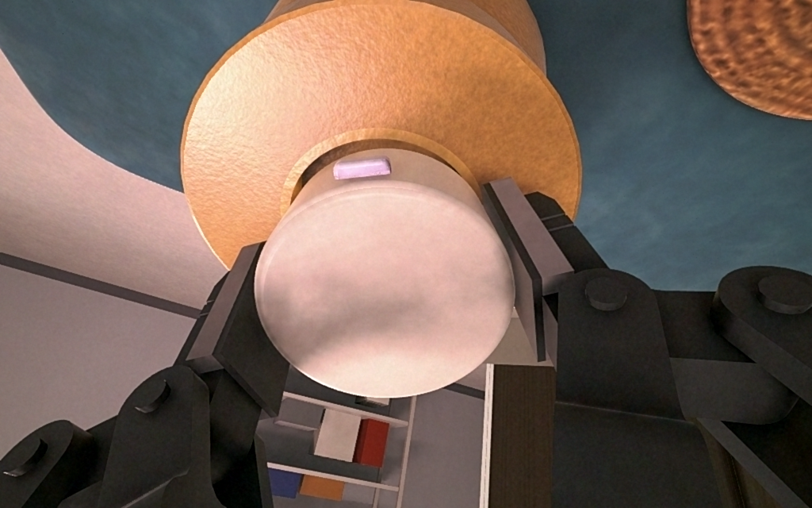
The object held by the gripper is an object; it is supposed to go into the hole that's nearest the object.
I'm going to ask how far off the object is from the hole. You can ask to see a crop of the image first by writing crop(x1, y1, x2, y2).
crop(180, 0, 610, 430)
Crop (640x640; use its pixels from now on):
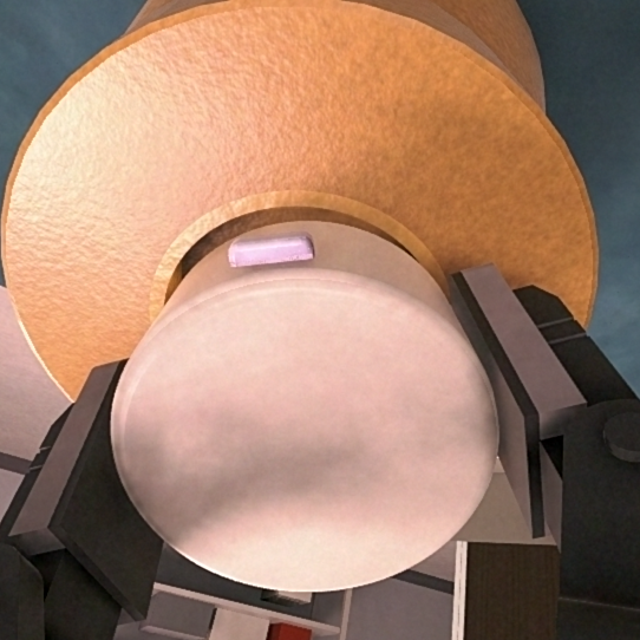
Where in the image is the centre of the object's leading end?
(310, 372)
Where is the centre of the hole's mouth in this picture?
(302, 335)
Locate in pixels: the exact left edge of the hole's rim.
(164, 324)
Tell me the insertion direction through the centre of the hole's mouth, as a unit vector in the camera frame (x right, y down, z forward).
[0.01, -0.67, 0.74]
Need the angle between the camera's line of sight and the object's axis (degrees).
28 degrees
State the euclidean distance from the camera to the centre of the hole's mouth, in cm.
11.3 cm
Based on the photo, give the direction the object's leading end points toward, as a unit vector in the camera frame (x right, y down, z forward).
[-0.02, -0.48, 0.88]
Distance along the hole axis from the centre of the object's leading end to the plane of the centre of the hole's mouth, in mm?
14 mm
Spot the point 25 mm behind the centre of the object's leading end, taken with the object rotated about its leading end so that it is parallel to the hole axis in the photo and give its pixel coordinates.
(303, 484)
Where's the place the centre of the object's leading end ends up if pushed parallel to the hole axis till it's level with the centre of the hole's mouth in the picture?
(313, 324)
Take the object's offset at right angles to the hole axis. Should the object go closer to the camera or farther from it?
Farther
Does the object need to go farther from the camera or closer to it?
Farther from the camera, by 3 mm.
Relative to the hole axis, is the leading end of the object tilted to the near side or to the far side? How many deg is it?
far side, 13 degrees
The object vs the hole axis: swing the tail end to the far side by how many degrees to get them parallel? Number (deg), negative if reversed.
13
